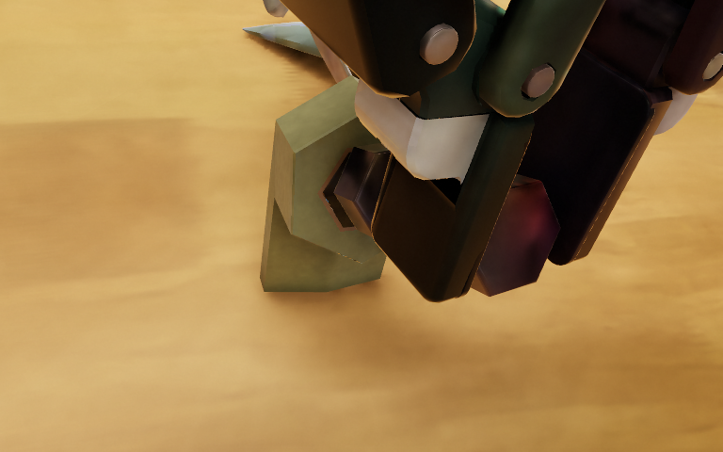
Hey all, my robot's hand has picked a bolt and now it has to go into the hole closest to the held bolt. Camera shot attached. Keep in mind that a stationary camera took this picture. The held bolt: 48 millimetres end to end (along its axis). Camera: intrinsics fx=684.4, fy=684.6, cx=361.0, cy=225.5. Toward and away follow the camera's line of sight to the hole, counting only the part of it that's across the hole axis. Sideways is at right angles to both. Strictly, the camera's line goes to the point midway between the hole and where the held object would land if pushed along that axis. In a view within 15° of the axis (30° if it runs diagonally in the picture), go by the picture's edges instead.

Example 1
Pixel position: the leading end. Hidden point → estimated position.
(373, 183)
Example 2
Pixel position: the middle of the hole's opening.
(369, 189)
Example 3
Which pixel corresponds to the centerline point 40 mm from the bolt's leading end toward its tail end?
(487, 228)
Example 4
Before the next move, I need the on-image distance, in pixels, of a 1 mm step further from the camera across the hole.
3.4
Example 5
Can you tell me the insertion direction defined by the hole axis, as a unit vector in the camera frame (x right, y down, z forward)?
[-0.31, -0.50, 0.81]
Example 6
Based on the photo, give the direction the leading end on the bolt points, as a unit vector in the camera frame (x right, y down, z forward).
[-0.52, -0.26, 0.81]
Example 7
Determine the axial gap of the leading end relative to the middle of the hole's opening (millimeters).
4.1 mm
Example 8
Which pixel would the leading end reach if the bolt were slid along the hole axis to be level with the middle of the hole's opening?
(367, 176)
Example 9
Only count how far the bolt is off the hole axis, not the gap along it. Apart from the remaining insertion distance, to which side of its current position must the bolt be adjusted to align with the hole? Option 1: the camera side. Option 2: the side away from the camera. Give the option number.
2
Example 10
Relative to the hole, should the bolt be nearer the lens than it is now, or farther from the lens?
Farther
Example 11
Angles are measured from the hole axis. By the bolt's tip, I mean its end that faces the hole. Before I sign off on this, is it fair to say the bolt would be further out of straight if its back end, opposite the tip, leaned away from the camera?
No
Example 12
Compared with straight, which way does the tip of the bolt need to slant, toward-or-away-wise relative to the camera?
Toward the camera
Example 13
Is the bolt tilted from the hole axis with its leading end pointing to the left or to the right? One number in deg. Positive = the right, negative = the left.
-18
